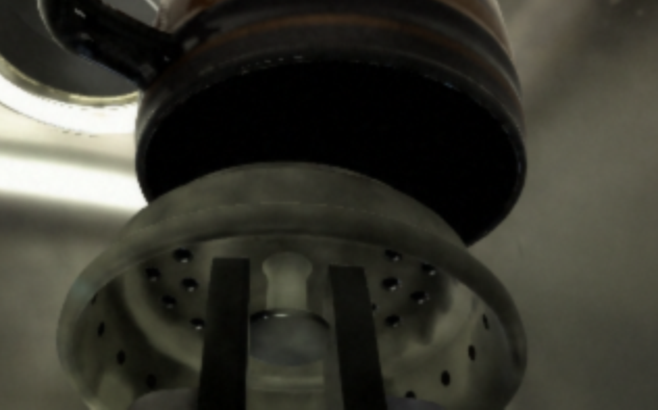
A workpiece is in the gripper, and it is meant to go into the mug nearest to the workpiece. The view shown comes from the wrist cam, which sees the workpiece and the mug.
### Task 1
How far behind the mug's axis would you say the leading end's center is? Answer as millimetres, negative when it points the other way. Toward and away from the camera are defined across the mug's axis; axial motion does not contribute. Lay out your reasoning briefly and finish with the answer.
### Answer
Leading end at (288, 266), mug at (327, 192)
Gap along the axis ≈ 15.7 mm
Pushed straight in, it lands at (289, 201)
Its miss has a component of 10.3 px away from the viewer
Scale that way ≈ 2.44 px/mm
Offset = 10.3 / 2.44 = 4.2 mm
So: 4.2

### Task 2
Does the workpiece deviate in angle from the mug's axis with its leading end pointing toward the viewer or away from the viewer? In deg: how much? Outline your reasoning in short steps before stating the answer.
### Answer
If it were straight, the workpiece would be seen about 64° from end-on
It's seen about 53° from end-on
Its rear end leans 64 - 53 = 11° toward the viewer, so its leading end points away from the viewer
So: away, 11°

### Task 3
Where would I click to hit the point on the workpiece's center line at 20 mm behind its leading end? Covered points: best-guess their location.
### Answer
(286, 358)

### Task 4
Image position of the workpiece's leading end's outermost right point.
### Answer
(442, 268)

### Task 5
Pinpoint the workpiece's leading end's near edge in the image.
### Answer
(284, 155)

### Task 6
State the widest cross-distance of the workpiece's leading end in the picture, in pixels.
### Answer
305 px

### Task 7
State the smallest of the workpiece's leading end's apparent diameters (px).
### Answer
193 px

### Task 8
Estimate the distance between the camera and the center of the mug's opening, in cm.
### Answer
13.8 cm

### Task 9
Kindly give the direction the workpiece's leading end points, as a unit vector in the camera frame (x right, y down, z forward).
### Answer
[0.05, -0.59, 0.81]

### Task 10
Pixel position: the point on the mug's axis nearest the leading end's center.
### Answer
(328, 258)
